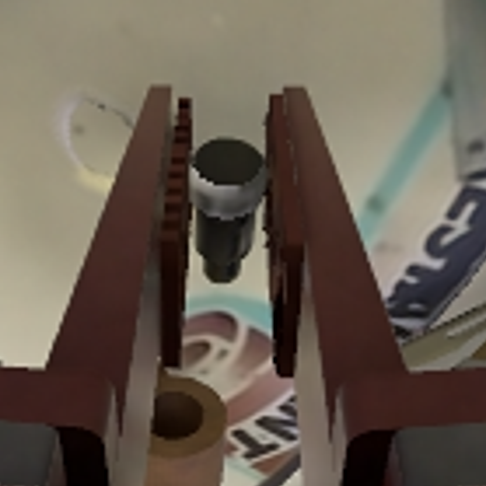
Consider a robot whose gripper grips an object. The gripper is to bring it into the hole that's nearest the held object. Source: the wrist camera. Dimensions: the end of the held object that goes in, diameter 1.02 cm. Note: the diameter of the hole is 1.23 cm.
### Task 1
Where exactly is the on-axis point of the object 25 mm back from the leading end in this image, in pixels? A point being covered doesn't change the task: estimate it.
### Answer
(226, 174)
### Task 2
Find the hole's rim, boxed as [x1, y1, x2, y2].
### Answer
[142, 391, 204, 439]
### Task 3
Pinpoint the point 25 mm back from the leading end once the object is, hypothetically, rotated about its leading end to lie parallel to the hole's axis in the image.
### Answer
(227, 155)
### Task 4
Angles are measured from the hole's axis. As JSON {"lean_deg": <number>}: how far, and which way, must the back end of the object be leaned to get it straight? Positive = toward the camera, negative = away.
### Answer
{"lean_deg": -10.1}
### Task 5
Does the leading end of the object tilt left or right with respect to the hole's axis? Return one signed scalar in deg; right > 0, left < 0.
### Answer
0.2
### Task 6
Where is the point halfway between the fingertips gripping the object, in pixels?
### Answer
(227, 150)
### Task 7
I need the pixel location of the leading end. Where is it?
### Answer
(221, 269)
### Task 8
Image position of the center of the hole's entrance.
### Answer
(173, 415)
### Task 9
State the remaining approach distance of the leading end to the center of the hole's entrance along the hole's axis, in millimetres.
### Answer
34.1 mm
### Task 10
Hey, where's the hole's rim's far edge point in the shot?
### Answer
(174, 391)
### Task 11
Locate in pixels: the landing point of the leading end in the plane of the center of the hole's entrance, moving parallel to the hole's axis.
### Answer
(215, 387)
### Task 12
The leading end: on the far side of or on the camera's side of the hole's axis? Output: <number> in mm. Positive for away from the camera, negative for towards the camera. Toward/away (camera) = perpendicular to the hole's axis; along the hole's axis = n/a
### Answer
7.4
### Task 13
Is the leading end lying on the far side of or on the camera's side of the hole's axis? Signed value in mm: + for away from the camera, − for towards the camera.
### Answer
7.4
